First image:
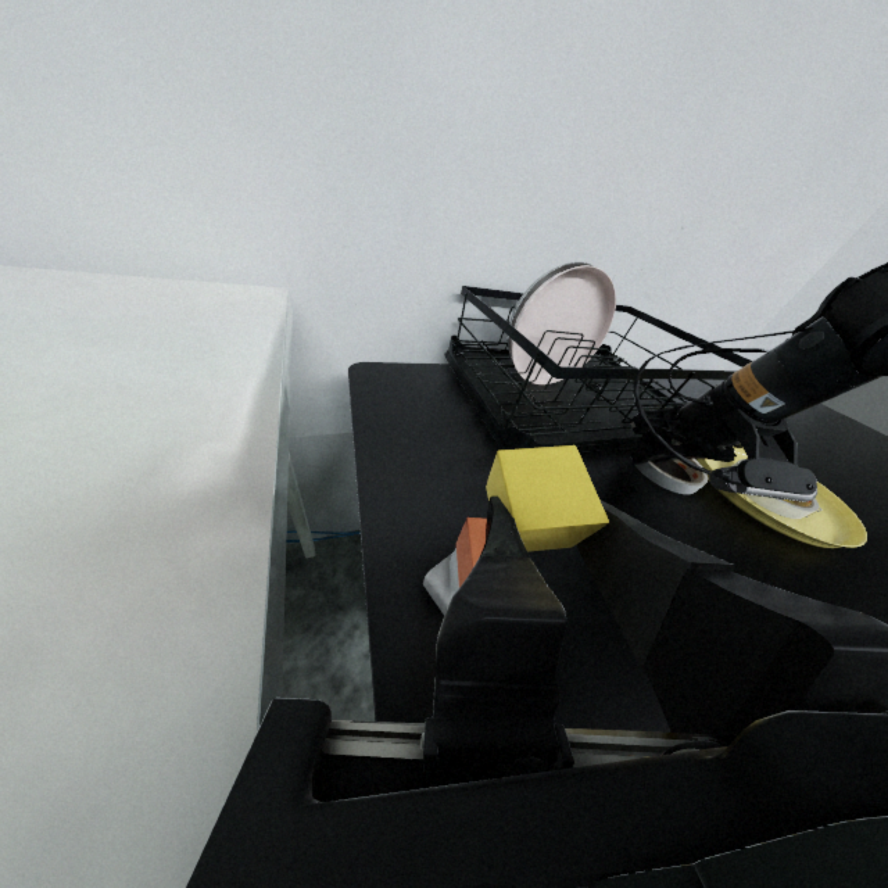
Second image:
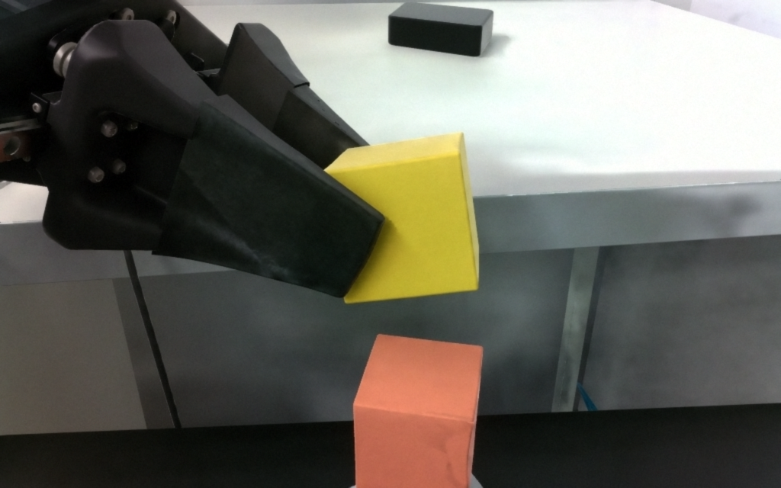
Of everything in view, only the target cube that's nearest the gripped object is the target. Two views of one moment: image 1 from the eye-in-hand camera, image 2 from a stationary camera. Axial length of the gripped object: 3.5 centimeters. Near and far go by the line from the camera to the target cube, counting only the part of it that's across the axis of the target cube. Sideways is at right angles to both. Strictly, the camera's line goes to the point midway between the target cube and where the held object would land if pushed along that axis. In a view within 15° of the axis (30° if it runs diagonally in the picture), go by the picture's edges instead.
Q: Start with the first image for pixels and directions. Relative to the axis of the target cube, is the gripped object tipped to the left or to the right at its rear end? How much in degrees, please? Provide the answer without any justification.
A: 0°
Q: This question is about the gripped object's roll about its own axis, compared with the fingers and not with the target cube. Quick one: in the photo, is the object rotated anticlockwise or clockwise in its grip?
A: It's rotated anticlockwise in its grip.
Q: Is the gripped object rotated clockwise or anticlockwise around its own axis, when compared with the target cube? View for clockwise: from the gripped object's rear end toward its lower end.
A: Anticlockwise
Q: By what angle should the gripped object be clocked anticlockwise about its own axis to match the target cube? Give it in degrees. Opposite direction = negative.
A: -4
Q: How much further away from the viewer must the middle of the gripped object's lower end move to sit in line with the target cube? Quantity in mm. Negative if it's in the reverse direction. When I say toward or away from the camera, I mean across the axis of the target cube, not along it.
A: 0
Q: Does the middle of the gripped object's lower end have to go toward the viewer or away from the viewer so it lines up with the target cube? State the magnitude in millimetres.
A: 0 mm
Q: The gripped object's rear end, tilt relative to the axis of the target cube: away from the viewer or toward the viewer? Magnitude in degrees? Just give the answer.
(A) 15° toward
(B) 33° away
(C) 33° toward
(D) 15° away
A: A
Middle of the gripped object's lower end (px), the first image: (525, 515)
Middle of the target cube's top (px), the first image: (498, 544)
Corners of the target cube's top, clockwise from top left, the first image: (466, 516), (519, 519), (534, 576), (473, 575)
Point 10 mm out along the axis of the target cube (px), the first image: (504, 536)
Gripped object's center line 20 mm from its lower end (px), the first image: (537, 498)
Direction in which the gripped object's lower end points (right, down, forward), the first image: [0.00, 0.57, 0.82]
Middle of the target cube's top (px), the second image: (421, 372)
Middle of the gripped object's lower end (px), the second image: (416, 274)
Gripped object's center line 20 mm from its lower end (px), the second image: (405, 204)
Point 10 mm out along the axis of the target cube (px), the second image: (422, 346)
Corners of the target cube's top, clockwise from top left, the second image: (376, 332), (483, 344), (476, 421), (351, 404)
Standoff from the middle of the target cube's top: 36 mm
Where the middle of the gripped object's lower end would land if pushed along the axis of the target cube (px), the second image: (413, 376)
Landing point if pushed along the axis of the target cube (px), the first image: (502, 548)
